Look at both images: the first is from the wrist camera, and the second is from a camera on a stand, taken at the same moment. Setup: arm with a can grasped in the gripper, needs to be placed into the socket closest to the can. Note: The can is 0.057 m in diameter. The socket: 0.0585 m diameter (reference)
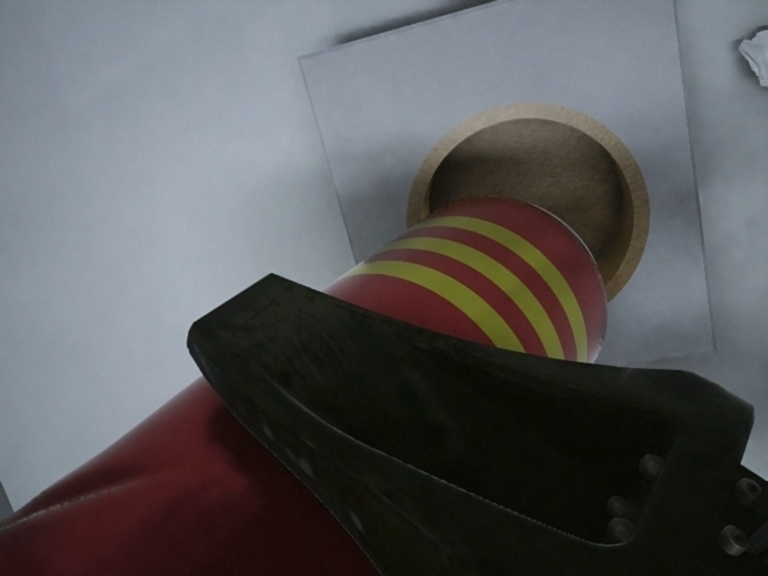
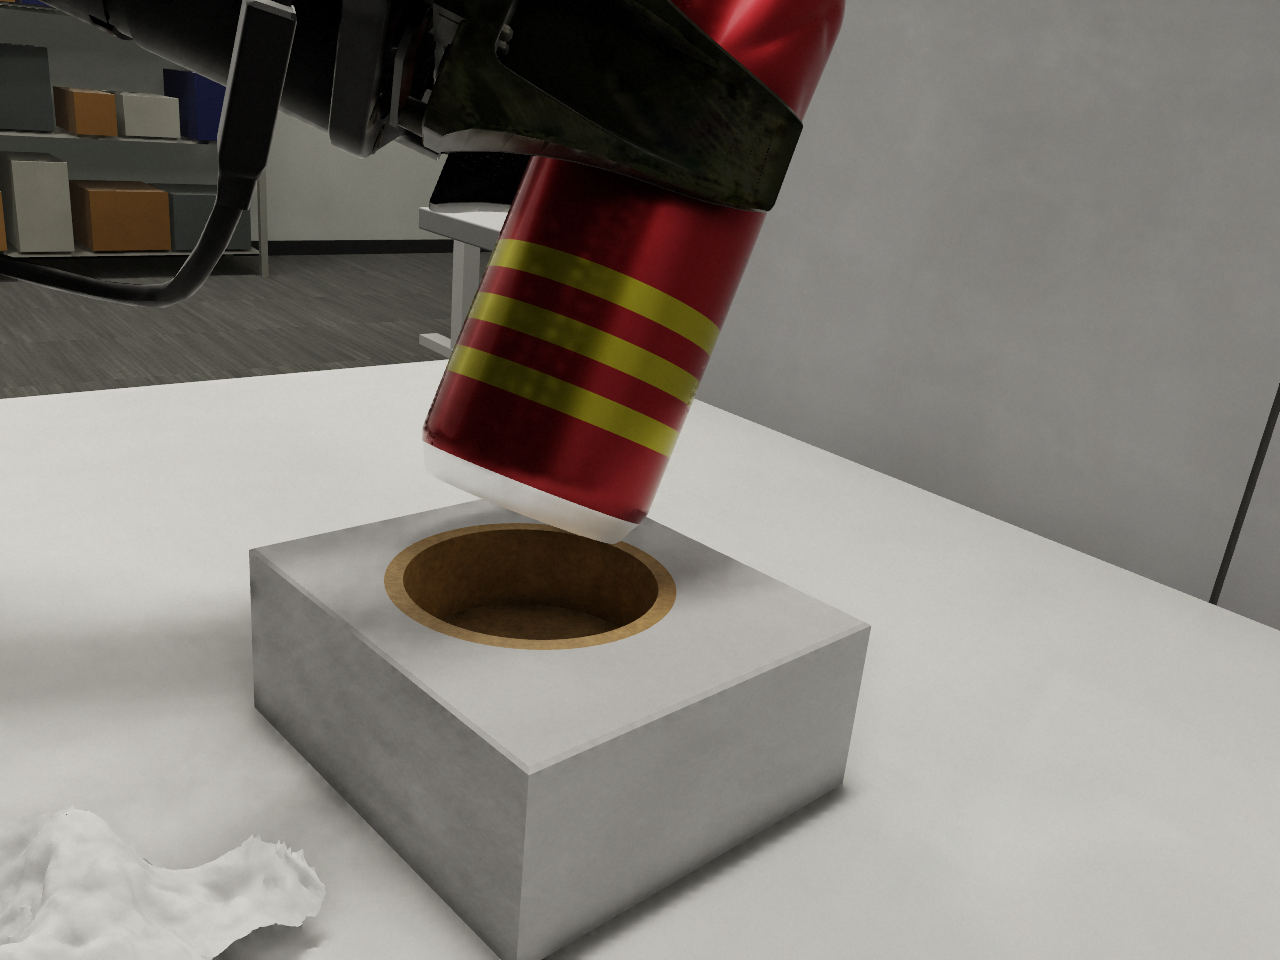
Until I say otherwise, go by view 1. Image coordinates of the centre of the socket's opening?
[524, 224]
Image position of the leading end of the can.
[514, 283]
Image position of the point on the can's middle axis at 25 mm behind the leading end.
[471, 326]
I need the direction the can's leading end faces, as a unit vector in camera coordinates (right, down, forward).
[0.55, -0.43, 0.71]
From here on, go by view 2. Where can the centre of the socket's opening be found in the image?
[532, 578]
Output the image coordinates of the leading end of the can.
[521, 507]
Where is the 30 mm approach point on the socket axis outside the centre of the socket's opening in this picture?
[540, 455]
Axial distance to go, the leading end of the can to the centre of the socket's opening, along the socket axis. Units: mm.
12.3 mm
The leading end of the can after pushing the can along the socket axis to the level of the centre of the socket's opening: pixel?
[518, 555]
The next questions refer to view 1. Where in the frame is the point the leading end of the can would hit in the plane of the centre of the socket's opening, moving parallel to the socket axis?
[514, 268]
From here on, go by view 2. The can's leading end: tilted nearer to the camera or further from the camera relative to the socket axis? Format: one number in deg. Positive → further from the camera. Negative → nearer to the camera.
-18
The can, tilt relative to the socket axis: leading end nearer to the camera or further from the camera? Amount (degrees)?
18° nearer
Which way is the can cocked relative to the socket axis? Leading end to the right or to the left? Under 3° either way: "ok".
Left
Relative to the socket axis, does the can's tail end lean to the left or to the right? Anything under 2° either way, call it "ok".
Right
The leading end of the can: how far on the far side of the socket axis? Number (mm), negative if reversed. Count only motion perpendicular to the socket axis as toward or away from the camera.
12.9
